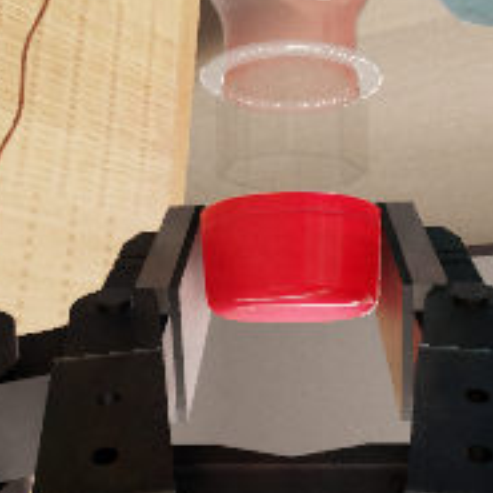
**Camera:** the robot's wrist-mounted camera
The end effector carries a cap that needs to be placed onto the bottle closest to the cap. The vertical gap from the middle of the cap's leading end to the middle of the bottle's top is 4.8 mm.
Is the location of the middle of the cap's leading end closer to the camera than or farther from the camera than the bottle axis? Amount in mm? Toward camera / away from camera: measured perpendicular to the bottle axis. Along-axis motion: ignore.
9.1 mm farther
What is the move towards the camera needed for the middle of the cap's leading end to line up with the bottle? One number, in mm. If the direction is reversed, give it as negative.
9.1
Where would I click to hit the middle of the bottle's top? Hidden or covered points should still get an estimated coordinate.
x=291, y=173
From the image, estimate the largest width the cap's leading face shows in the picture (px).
179
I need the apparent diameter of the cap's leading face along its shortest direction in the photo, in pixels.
41
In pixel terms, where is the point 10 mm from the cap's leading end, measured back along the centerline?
x=291, y=269
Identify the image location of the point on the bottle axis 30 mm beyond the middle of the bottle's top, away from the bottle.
x=293, y=357
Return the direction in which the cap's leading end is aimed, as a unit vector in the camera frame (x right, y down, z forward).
[-0.01, -0.94, 0.35]
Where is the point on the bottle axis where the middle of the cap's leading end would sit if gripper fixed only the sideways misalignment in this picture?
x=291, y=200
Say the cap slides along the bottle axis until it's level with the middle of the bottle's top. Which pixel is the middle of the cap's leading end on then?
x=290, y=186
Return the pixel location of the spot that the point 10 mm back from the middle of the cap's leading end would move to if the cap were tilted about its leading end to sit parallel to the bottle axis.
x=290, y=269
